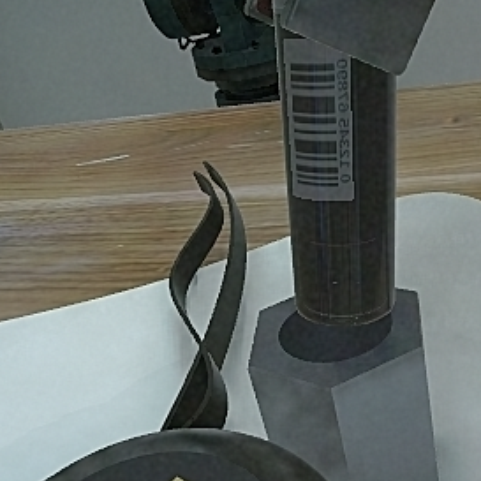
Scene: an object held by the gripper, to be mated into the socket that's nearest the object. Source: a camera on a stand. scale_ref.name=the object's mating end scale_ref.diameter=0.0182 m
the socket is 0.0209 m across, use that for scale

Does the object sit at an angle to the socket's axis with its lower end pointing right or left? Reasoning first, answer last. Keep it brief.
Lower end at (345, 307)
30 mm back along its center line: (339, 141)
If it were straight, that would be at (316, 151)
The difference has a component of 25.1 px right
At about 6.22 px/mm, that's 25.1 / 6.22 = 4.0 mm
Its top leans asin(4.0 / 30) = 8° that way, so its lower end points left
=> Left

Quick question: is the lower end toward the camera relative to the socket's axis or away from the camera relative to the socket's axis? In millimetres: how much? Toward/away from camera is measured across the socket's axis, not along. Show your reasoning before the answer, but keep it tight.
Lower end at (345, 307), socket at (334, 327)
Gap along the axis ≈ 2.0 mm
Pushed straight in, it lands at (346, 316)
Its miss has a component of 8.7 px away from the camera
Scale that way ≈ 3.02 px/mm
Offset = 8.7 / 3.02 = 2.9 mm
=> Away, 2.9 mm

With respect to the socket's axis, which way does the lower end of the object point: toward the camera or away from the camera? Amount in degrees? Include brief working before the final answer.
If it were straight, the object would be seen about 57° from end-on
It's seen about 65° from end-on
Its top leans 65 - 57 = 8° away from the camera, so its lower end points toward the camera
=> Toward, 8 deg
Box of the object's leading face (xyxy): [296, 287, 394, 329]
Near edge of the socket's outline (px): (340, 361)
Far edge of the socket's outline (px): (329, 297)
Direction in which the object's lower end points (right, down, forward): [0.07, 0.87, 0.48]
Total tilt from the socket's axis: 10 deg
